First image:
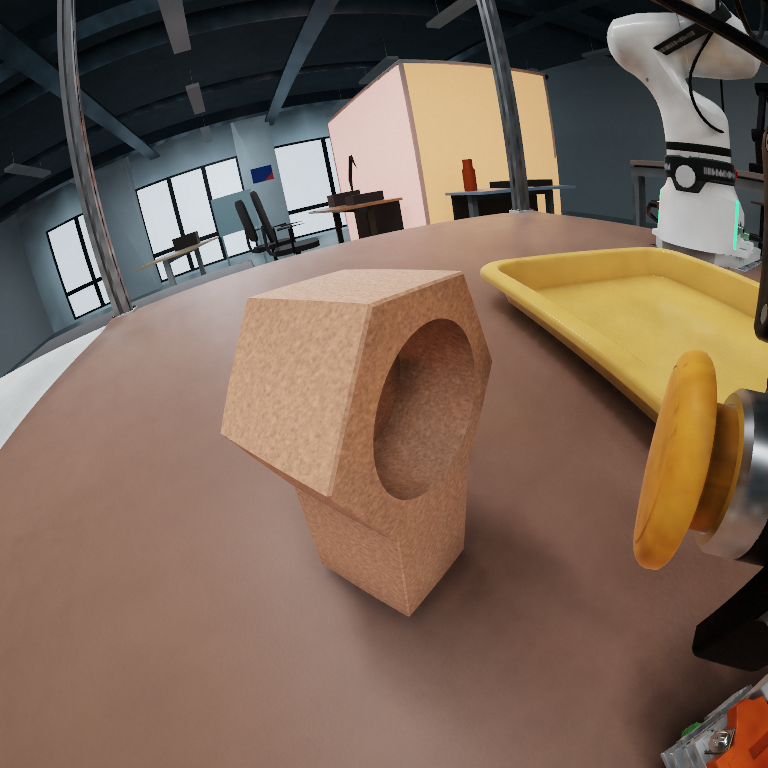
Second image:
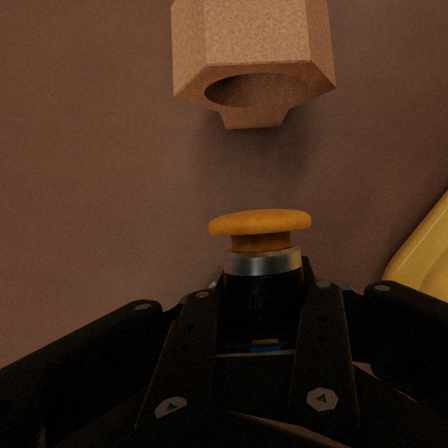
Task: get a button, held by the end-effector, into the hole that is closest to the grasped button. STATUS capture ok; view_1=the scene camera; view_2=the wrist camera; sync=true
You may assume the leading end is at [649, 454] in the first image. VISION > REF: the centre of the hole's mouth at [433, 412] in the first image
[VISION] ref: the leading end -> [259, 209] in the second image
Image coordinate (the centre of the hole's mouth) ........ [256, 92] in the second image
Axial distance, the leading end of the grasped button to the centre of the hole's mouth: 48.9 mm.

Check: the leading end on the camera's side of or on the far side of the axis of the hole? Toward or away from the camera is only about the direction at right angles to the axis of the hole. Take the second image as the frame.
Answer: camera's side
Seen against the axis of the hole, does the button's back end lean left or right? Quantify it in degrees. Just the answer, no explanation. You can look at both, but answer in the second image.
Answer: 0 degrees
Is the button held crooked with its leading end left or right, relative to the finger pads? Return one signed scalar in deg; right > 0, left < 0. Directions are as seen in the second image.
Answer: 0
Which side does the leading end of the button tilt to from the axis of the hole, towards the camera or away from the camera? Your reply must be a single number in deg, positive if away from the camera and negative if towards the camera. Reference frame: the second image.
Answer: 1
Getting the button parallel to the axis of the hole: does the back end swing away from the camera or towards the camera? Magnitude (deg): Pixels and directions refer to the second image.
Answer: away, 1 degree
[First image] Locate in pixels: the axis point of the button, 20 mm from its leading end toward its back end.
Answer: [744, 475]
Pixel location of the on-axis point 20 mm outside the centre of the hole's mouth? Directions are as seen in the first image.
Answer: [512, 433]
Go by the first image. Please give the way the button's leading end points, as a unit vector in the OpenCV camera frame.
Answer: [-0.77, -0.17, 0.61]
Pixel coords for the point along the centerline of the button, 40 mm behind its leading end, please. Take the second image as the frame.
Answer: [266, 319]
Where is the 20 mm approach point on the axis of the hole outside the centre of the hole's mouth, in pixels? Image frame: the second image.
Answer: [259, 138]
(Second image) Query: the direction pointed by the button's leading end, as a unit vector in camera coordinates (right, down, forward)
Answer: [-0.07, -0.98, 0.16]
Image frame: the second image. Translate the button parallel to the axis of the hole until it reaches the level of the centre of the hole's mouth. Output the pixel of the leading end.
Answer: [251, 89]
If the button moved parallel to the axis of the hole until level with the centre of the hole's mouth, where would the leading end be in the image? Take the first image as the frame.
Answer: [427, 398]
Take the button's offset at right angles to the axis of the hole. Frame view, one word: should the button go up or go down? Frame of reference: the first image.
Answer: down
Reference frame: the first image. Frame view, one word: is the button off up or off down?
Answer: up
